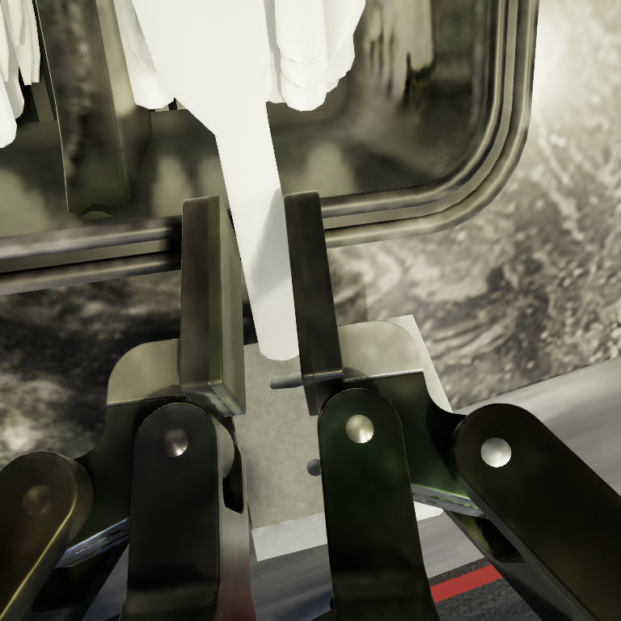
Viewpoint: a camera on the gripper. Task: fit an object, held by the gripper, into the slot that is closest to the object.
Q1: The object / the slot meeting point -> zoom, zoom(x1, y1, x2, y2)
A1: zoom(190, 230, 390, 430)
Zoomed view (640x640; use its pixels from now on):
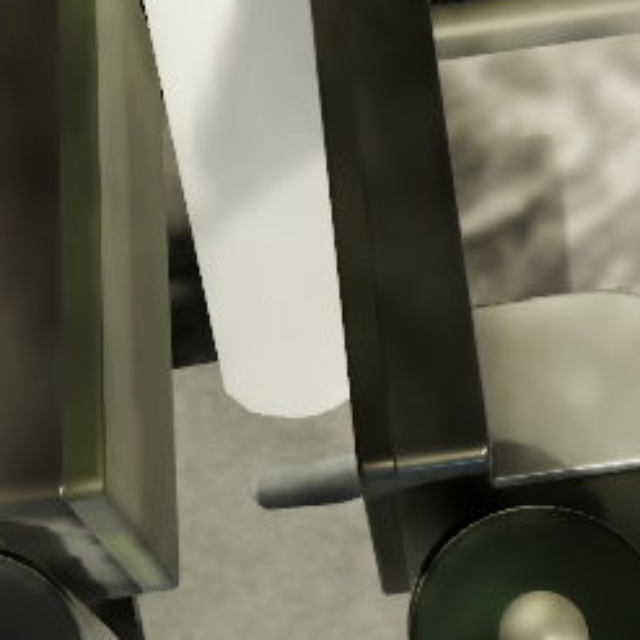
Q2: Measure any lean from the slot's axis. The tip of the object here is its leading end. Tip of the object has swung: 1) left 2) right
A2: 2
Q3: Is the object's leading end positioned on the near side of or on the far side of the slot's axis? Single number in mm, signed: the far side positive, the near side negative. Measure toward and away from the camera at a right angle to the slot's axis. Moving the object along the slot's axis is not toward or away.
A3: -2.8
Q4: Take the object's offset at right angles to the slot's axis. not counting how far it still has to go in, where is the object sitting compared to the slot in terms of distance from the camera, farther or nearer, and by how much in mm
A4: nearer, 2.8 mm
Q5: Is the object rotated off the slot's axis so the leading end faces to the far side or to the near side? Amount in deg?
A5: 4.4° to the near side
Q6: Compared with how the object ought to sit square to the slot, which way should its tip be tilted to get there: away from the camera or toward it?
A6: Away from the camera
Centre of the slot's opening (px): (331, 481)
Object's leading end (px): (315, 407)
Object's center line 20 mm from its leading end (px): (278, 258)
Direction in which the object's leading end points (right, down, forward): [0.10, 0.62, 0.78]
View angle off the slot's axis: 26.5°
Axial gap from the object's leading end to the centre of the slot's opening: 19.0 mm
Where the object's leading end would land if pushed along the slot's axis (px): (312, 507)
